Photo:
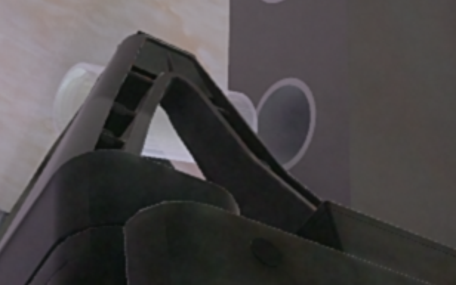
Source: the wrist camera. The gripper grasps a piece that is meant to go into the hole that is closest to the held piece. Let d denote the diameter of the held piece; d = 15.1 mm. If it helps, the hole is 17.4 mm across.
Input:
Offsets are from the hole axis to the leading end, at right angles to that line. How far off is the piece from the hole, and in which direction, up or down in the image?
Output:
3.6 mm down

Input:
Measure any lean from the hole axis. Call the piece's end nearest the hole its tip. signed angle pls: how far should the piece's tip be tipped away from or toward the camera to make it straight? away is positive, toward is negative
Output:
-4°

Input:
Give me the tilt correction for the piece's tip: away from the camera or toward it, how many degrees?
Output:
Toward the camera, 4°

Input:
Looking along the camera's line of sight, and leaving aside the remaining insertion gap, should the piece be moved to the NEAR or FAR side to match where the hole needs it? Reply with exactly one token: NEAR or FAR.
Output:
FAR

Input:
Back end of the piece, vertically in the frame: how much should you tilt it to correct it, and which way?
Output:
4°, up

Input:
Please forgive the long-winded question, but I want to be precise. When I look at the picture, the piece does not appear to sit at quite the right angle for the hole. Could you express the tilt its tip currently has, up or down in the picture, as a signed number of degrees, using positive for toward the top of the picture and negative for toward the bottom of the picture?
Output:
+4°
